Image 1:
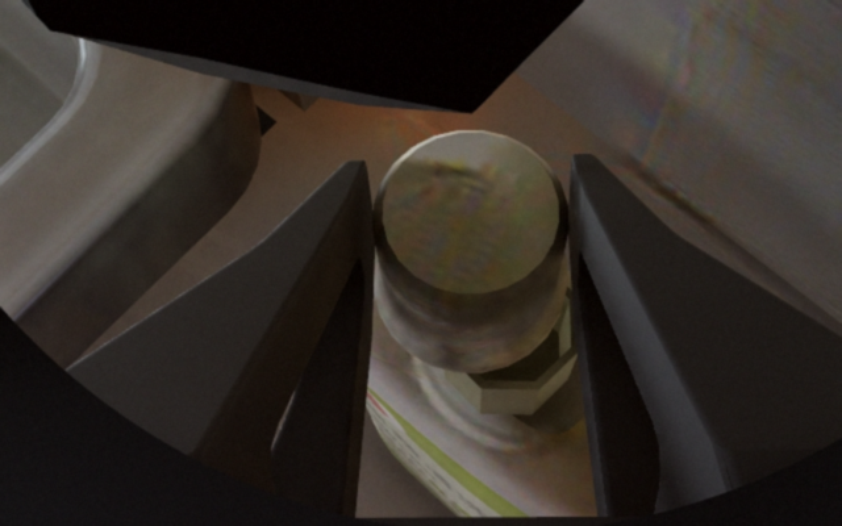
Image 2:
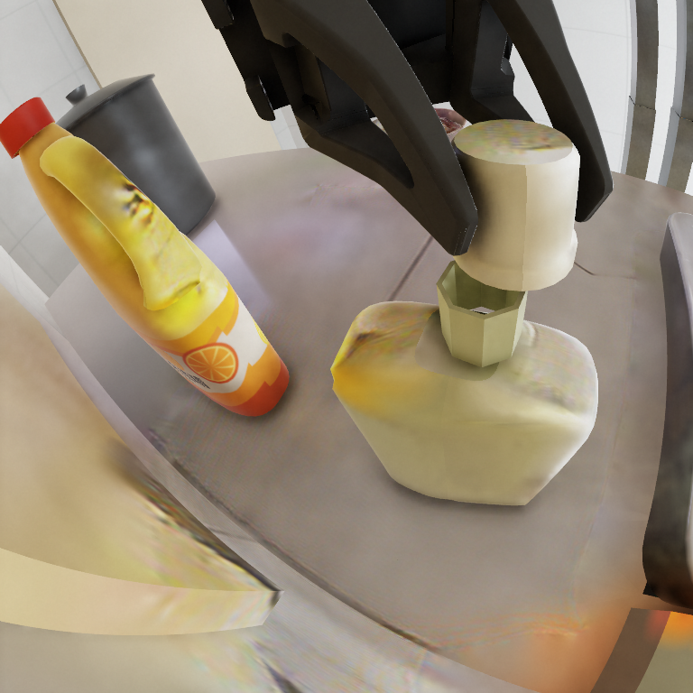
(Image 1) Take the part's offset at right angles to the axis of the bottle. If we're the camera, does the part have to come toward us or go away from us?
toward us
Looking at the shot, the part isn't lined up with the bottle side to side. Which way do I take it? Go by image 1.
Right
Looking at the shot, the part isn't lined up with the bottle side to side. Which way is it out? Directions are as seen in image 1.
Left
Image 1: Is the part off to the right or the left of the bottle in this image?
The left
